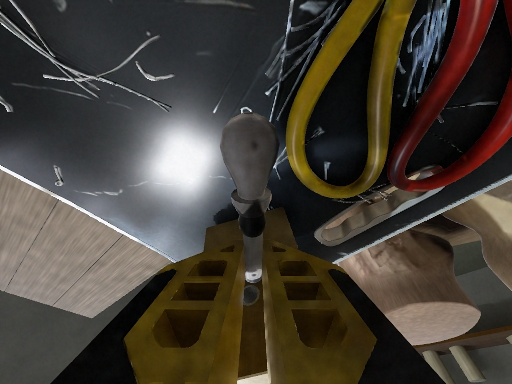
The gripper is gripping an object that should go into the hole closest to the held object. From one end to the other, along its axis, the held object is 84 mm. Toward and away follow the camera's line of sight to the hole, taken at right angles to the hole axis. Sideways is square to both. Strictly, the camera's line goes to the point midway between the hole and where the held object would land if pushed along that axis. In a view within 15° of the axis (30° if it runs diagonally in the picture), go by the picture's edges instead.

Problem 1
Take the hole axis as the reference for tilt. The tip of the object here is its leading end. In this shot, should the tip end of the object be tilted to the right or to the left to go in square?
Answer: It should be tilted to the right.

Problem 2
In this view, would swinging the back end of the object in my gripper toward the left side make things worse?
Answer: No

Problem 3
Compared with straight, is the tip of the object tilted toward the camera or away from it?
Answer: The tip is tilted 7° away from the camera.

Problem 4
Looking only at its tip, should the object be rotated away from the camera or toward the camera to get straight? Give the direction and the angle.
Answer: Toward the camera, 7°

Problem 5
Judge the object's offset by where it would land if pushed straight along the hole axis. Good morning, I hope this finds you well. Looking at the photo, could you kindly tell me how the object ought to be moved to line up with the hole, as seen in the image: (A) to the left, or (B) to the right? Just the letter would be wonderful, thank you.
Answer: A

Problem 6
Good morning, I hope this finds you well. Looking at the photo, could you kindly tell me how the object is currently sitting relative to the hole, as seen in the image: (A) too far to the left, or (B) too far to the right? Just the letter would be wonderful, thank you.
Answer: B
